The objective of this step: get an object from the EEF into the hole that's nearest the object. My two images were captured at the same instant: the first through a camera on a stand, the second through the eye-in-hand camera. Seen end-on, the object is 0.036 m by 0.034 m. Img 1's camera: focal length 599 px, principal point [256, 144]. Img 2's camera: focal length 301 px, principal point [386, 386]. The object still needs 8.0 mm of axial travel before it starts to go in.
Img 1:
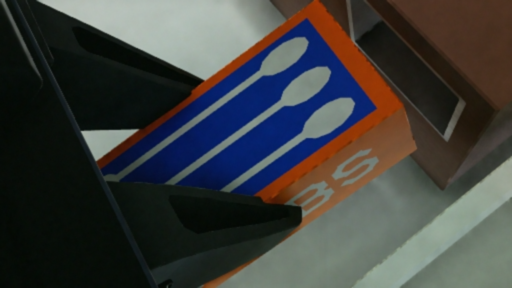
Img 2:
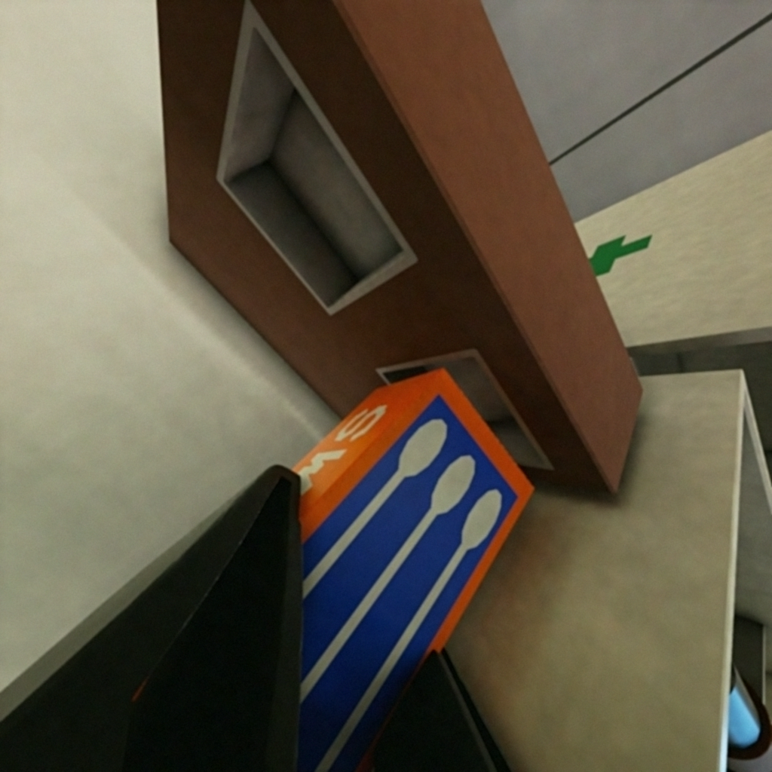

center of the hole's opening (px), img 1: [399, 66]
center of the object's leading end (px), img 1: [369, 76]
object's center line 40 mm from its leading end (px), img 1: [244, 165]
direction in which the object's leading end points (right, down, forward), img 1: [0.81, -0.58, -0.11]
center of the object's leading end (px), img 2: [444, 431]
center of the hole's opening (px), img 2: [455, 414]
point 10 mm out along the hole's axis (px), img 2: [439, 441]
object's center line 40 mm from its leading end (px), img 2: [337, 561]
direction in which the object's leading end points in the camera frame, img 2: [0.65, -0.63, 0.42]
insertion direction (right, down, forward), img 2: [0.56, -0.70, 0.45]
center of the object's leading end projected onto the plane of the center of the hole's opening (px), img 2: [458, 409]
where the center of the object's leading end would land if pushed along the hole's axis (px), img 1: [394, 57]
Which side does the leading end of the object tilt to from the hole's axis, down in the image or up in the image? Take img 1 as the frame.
down
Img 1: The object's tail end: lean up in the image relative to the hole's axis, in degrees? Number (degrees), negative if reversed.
4.1
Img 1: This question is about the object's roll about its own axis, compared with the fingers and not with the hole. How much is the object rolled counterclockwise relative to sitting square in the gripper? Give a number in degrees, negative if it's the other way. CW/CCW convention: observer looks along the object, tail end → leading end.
0.5
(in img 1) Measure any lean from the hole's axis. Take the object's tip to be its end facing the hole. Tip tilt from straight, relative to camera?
5.0° toward the camera.
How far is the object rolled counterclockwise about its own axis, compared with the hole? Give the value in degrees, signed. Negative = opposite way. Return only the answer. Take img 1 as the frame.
8.6
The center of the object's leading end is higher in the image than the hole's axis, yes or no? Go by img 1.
yes
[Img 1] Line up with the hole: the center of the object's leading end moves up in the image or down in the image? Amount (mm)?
down, 2.7 mm
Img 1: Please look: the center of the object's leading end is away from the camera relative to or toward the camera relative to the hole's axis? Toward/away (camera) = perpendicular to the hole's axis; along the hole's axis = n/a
toward
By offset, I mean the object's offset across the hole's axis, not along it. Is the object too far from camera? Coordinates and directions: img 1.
No
